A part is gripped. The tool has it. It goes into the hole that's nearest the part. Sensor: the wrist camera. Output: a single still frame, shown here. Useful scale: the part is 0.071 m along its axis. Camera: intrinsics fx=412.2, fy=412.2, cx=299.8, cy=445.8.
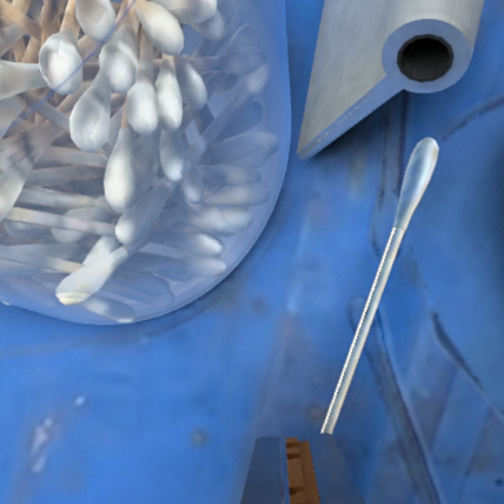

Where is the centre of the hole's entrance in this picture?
[424, 59]
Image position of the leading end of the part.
[430, 140]
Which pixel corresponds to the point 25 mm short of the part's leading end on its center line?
[378, 287]
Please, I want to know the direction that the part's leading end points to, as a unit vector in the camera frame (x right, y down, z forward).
[0.32, -0.94, -0.13]
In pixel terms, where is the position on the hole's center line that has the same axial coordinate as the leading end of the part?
[415, 102]
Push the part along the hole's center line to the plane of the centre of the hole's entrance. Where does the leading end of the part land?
[438, 103]
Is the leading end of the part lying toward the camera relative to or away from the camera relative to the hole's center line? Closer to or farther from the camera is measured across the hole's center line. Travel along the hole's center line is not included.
Away
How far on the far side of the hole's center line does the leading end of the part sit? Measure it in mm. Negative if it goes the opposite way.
+8
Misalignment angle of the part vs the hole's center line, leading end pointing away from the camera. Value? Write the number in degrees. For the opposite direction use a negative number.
0
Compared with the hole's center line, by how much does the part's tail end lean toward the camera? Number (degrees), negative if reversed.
0
